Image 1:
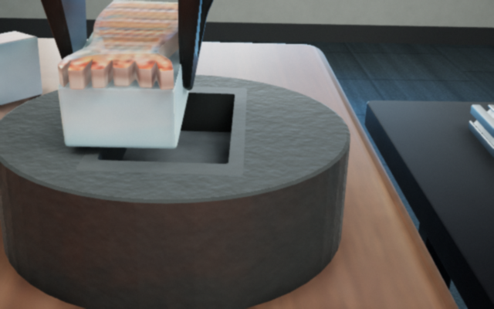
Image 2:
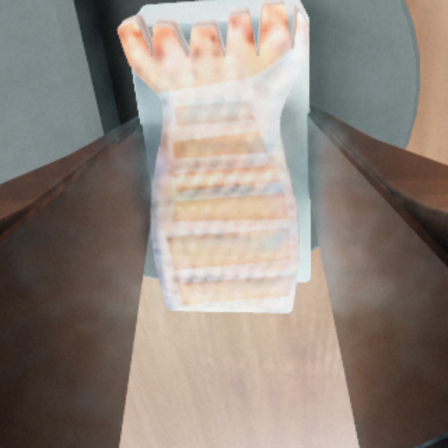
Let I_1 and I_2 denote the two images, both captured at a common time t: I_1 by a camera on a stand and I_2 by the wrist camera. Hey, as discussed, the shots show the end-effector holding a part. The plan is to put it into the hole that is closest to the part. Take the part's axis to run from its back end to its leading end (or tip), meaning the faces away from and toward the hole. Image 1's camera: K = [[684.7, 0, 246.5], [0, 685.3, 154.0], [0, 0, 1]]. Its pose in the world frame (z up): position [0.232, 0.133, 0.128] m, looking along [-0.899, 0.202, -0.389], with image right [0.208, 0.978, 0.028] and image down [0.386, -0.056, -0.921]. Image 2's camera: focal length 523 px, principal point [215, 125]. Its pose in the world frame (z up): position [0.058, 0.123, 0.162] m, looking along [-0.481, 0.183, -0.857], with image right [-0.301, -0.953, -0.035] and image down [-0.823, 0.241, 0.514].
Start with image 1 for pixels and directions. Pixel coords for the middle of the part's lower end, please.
[136, 105]

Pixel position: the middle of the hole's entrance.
[175, 122]

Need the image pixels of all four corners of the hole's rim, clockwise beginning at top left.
[134, 90], [234, 94], [228, 164], [96, 159]

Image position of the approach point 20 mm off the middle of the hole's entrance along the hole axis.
[174, 70]

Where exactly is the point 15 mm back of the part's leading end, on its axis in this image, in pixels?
[134, 67]

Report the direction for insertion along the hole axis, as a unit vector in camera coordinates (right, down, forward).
[-0.03, 0.92, 0.39]

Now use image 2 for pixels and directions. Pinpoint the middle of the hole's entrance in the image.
[176, 115]

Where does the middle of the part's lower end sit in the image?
[229, 127]

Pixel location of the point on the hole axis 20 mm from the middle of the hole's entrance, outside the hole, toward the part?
[168, 157]

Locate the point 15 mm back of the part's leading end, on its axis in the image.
[228, 155]

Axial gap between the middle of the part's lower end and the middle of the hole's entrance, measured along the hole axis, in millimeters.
5.6 mm

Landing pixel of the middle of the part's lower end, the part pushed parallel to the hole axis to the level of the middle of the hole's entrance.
[229, 117]

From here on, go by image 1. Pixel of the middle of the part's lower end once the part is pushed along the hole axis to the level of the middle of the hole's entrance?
[137, 120]

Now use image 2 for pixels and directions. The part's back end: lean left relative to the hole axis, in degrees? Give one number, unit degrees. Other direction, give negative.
+1

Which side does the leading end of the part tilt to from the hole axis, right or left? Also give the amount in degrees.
1 deg right

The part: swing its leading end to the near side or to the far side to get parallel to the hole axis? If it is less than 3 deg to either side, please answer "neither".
near side

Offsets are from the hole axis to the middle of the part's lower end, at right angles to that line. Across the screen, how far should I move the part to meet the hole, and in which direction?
14.3 mm to the left

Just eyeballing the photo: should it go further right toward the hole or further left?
It should go further left.

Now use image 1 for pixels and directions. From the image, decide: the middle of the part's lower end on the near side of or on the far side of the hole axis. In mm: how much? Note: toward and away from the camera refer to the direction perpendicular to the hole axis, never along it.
3.5 mm to the far side

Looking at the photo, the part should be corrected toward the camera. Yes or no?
Yes

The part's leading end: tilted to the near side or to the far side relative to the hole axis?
far side
